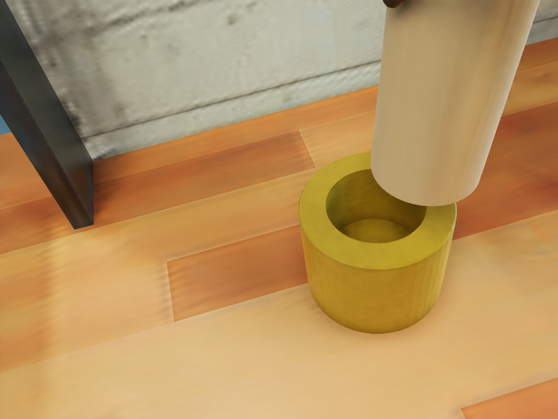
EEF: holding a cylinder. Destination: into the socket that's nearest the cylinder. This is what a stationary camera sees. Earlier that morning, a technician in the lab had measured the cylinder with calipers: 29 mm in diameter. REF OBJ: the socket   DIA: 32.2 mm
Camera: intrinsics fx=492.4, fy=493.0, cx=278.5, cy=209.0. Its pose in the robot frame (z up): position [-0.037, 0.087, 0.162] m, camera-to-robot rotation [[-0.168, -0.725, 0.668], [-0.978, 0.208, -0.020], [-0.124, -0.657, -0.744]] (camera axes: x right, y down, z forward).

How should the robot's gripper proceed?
Tilt the cylinder's top 3° to the left, pivoting on its bottom. Shift the cylinder 13.3 mm to the left and 6.3 mm away from the viewer. Then guide it straight in.
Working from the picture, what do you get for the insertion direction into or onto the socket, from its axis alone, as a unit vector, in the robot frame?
[0.00, 0.00, -1.00]
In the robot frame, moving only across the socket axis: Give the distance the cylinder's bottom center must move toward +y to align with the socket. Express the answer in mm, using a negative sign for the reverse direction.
10.0
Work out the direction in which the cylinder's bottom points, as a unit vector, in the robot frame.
[0.01, 0.06, -1.00]
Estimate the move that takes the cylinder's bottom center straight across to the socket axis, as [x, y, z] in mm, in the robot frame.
[10.8, 10.0, 0.0]
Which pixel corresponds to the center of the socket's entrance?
(375, 203)
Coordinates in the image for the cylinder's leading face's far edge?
(425, 133)
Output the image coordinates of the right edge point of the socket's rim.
(426, 207)
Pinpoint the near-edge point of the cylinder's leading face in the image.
(423, 206)
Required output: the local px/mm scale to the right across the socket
3.1
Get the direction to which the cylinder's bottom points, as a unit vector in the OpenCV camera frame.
[0.07, 0.66, 0.75]
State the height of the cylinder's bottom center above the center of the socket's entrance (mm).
23.4 mm
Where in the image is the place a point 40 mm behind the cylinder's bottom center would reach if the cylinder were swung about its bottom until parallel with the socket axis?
(442, 32)
